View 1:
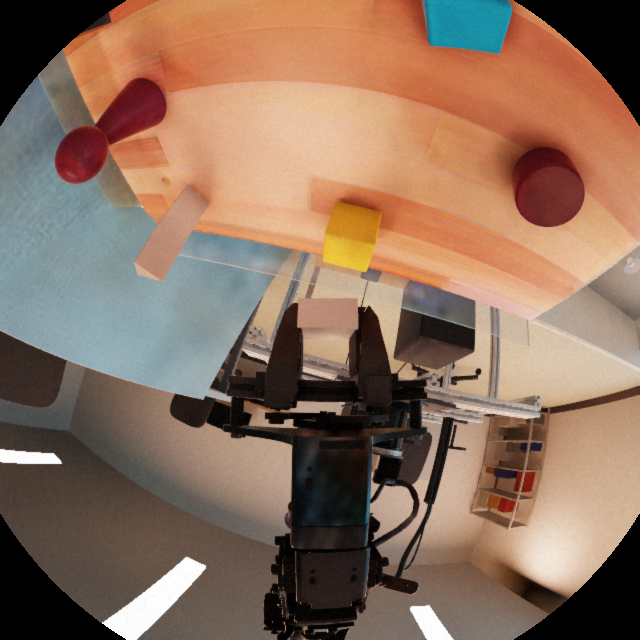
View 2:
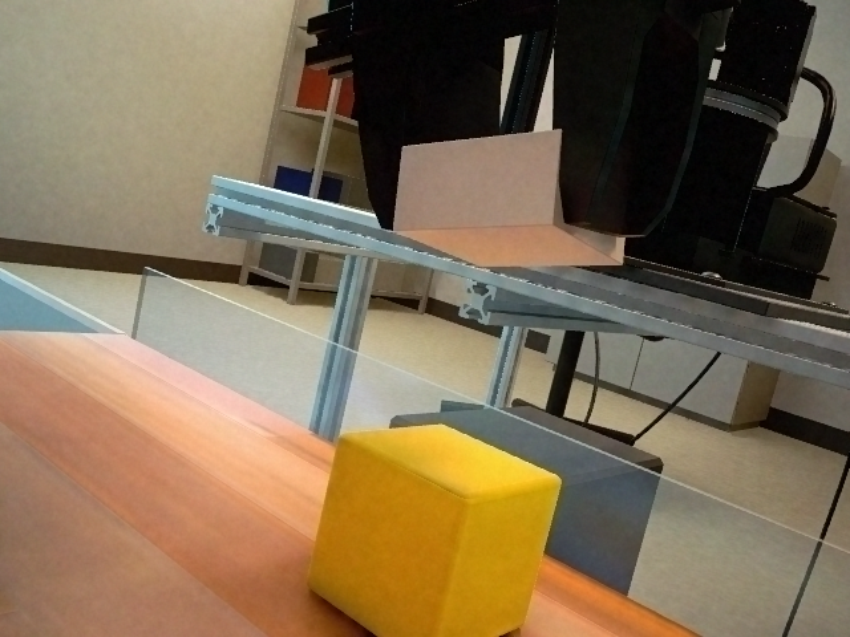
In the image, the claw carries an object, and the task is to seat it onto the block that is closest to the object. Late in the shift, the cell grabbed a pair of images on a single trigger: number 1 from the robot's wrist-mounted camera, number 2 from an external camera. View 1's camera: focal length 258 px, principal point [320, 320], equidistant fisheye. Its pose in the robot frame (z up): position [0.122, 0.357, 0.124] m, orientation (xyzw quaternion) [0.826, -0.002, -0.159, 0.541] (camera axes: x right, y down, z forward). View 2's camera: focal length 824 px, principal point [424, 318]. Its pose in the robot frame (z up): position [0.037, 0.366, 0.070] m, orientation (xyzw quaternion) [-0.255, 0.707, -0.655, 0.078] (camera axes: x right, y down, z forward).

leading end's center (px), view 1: [329, 307]
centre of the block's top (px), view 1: [346, 254]
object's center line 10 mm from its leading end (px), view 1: [328, 325]
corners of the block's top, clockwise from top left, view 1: [324, 232], [376, 245], [366, 273], [322, 262]
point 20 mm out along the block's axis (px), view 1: [339, 281]
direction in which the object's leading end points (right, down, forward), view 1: [0.02, -0.96, 0.27]
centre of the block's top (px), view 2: [452, 454]
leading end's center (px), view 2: [510, 248]
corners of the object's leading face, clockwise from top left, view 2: [391, 231], [552, 225], [623, 265], [479, 266]
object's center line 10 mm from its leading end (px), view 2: [516, 191]
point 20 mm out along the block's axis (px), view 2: [479, 345]
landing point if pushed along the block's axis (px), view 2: [460, 458]
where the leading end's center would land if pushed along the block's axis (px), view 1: [344, 253]
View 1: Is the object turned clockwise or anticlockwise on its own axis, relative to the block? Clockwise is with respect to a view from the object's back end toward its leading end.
anticlockwise
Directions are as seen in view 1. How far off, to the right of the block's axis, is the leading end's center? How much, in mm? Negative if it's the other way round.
-2
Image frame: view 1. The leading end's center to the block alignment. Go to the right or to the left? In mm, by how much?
right, 2 mm
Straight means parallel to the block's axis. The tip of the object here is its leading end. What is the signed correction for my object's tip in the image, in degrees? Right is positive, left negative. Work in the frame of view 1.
14°
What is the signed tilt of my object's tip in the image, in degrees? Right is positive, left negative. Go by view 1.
-14°
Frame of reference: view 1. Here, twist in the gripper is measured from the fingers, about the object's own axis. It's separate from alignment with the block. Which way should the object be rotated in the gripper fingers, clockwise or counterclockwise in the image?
Clockwise
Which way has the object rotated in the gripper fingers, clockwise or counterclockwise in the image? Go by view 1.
Counterclockwise
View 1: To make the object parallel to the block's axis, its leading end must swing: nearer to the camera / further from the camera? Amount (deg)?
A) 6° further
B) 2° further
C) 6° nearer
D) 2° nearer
A
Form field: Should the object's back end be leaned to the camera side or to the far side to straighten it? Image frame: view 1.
The back end should be leaned 6° to the camera side.
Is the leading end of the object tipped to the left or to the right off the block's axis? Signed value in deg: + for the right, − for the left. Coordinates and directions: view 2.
8
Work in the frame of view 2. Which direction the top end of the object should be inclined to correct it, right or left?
It should be inclined to the right.
